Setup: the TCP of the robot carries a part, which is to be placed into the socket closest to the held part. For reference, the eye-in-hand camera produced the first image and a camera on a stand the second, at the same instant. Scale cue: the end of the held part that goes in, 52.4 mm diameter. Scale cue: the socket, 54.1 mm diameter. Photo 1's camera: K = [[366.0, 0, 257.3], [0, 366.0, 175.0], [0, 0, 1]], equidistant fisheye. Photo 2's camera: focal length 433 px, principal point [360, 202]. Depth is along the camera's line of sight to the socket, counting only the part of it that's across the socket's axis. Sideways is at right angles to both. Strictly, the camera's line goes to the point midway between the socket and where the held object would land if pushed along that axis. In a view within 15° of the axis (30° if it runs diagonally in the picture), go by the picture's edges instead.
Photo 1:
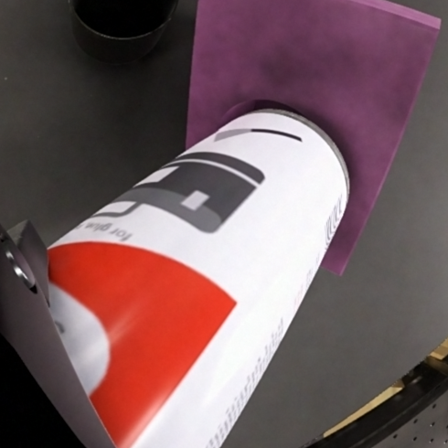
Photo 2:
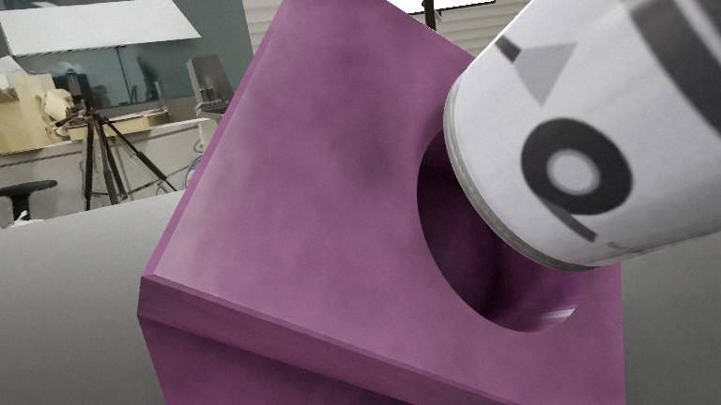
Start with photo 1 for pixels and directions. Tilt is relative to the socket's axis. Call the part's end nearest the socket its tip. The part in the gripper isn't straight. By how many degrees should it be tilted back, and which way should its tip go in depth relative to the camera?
4°, tip toward the camera
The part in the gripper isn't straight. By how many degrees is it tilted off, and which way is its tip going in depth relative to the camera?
4°, tip away from the camera
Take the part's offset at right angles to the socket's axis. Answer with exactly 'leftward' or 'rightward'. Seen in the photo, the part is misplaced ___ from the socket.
rightward
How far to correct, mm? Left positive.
6.0 mm
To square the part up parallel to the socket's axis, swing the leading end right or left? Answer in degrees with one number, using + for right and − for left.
1
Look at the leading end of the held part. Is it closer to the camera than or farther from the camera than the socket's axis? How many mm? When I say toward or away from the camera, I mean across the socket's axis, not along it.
7.6 mm closer
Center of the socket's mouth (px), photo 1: [269, 164]
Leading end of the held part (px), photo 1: [278, 178]
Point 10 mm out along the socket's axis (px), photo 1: [257, 176]
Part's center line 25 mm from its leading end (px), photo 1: [247, 214]
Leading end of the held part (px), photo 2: [538, 159]
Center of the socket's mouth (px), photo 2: [510, 216]
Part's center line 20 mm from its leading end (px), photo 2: [618, 110]
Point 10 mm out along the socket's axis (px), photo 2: [543, 203]
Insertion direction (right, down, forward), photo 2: [-0.44, 0.33, 0.83]
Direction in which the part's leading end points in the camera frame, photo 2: [-0.41, 0.38, 0.83]
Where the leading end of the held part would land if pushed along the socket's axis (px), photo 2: [500, 179]
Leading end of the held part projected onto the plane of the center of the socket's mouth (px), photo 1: [291, 164]
